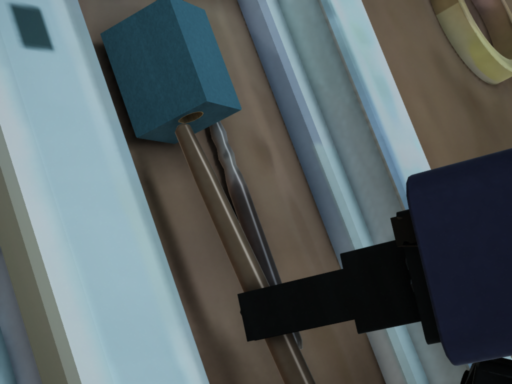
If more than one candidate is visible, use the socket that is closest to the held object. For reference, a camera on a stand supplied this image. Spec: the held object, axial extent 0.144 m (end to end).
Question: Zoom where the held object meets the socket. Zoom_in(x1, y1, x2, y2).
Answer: zoom_in(90, 110, 230, 250)
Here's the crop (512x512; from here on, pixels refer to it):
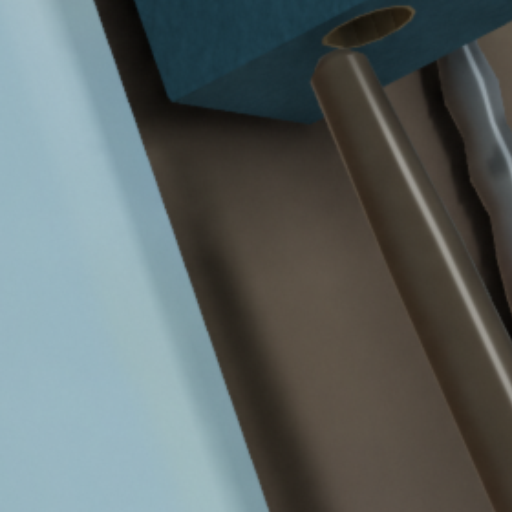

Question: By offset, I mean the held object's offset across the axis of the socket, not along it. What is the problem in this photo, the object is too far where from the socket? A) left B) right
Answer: A

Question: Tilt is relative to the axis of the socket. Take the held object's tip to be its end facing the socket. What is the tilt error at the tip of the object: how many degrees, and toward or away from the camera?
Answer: 2° away from the camera

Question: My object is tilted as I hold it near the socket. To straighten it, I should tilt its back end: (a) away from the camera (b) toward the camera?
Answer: a

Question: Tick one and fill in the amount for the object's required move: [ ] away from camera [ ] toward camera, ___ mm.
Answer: Away from camera, 8.7 mm

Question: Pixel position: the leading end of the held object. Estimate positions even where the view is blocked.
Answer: (332, 55)

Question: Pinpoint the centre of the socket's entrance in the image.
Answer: (369, 28)

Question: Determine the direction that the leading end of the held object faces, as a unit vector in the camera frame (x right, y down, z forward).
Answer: [-0.42, -0.88, 0.23]

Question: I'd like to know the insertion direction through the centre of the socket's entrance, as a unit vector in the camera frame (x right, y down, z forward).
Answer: [-0.34, -0.92, 0.20]

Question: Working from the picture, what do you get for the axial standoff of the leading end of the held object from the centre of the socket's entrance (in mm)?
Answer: 4.0 mm

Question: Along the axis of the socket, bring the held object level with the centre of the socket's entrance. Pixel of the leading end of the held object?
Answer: (318, 17)

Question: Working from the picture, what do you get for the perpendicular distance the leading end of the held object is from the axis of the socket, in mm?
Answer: 9.7 mm
